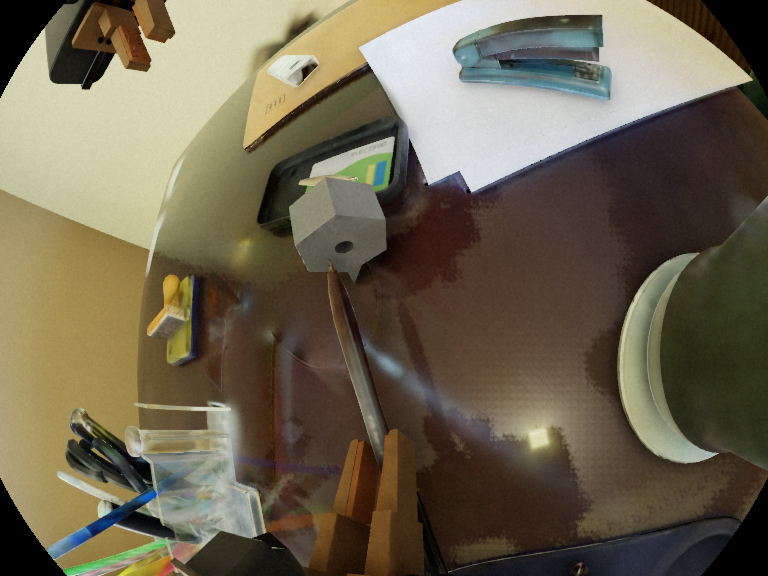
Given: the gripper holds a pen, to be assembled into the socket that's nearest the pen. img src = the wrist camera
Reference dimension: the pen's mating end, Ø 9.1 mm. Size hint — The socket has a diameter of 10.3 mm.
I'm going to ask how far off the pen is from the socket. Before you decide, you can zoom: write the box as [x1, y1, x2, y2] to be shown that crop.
[290, 220, 390, 320]
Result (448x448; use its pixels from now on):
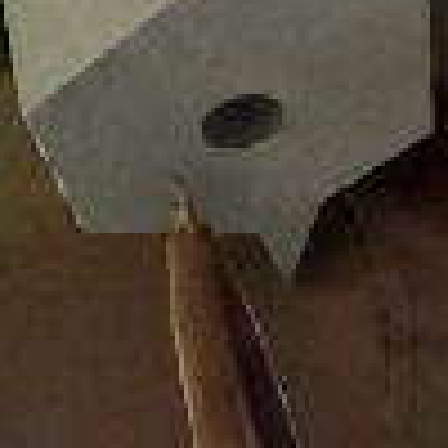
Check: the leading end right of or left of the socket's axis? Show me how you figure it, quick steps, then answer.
Leading end at [175, 177], socket at [243, 122]
Gap along the axis ≈ 2.3 mm
Pushed straight in, it lands at [171, 161]
Its miss has a component of 79.4 px left
Scale that way ≈ 8.56 px/mm
Offset = 79.4 / 8.56 = 9.3 mm
So: Left
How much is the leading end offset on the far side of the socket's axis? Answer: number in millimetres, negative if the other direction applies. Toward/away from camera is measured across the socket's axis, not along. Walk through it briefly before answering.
Leading end at [175, 177], socket at [243, 122]
Gap along the axis ≈ 2.3 mm
Pushed straight in, it lands at [171, 161]
Its miss has a component of 18.7 px away from the camera
Scale that way ≈ 4.92 px/mm
Offset = 18.7 / 4.92 = 3.8 mm
So: 3.8
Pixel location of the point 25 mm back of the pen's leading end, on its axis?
[225, 365]
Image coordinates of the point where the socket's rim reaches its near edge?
[237, 96]
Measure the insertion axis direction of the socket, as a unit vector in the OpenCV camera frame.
[-0.30, -0.85, 0.43]
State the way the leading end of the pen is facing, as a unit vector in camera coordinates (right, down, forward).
[-0.30, -0.86, 0.41]
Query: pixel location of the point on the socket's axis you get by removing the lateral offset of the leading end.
[247, 137]
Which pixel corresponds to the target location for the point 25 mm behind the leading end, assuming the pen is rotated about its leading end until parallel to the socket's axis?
[223, 364]
